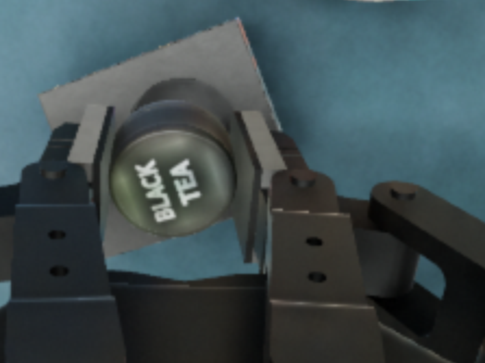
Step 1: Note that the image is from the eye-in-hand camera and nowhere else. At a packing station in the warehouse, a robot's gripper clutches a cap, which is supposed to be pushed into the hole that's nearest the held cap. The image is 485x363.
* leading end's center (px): [172, 156]
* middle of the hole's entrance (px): [182, 134]
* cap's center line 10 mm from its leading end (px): [172, 174]
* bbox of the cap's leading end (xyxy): [111, 99, 232, 208]
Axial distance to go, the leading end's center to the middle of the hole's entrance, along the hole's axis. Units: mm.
Unclear when looking along the axis: roughly 3 to 22 mm. A look from the side would settle it.
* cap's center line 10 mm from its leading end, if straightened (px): [166, 165]
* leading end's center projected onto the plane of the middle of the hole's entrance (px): [180, 140]
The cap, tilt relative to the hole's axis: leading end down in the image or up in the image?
up
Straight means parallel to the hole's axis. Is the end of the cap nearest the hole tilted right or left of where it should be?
left
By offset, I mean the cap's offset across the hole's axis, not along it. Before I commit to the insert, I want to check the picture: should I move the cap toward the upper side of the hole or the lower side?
Move it toward the upper side in the picture.
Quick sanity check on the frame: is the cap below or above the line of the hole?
Below
